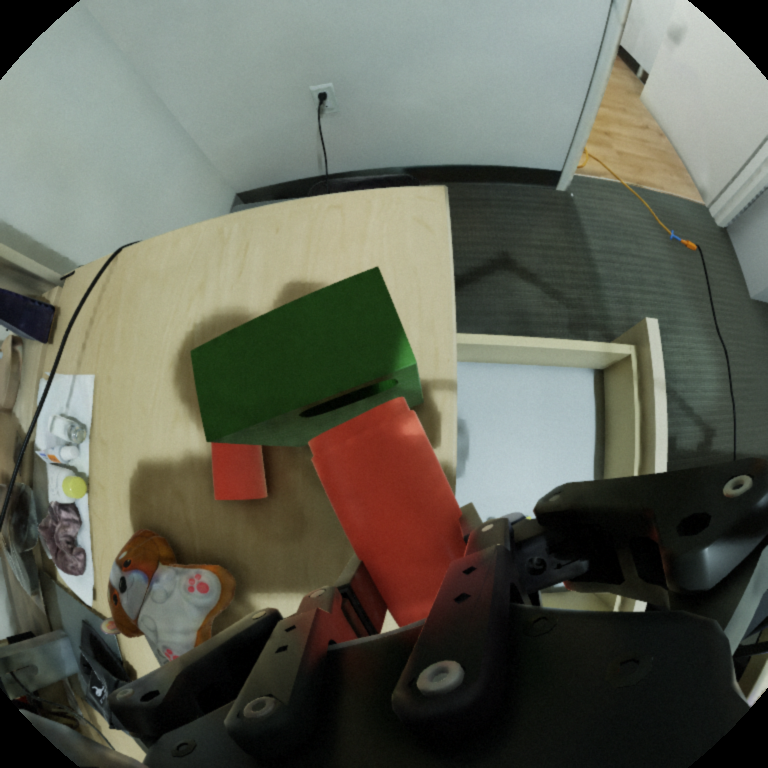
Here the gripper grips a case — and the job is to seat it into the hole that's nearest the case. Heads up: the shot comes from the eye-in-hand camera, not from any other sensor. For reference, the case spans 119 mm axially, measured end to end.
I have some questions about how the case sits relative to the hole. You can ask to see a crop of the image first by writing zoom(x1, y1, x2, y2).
zoom(150, 330, 510, 690)
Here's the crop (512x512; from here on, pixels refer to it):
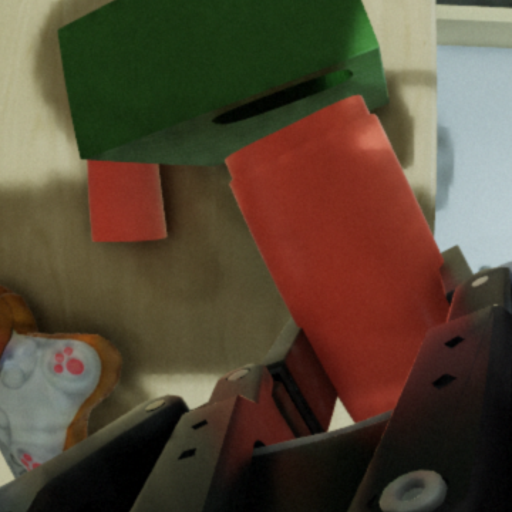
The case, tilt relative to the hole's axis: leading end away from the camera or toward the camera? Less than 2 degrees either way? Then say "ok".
ok
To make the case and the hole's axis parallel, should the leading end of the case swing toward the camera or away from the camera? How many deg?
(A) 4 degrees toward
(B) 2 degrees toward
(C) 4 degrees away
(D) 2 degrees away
B
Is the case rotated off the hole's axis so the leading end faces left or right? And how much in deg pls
Left, 6 degrees
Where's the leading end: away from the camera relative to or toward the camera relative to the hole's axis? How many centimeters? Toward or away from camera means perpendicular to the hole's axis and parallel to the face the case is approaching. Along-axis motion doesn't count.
Toward, 1.07 cm
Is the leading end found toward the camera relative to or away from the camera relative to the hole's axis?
Toward
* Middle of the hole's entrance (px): [282, 98]
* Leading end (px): [293, 129]
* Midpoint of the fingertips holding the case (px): [388, 314]
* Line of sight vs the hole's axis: 78 degrees
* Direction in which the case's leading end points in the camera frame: [-0.42, -0.87, 0.24]
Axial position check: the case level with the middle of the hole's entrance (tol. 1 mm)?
No
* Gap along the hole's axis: 1.13 cm
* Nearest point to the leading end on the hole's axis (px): [294, 135]
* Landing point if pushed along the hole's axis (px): [280, 90]
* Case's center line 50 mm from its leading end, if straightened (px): [355, 306]
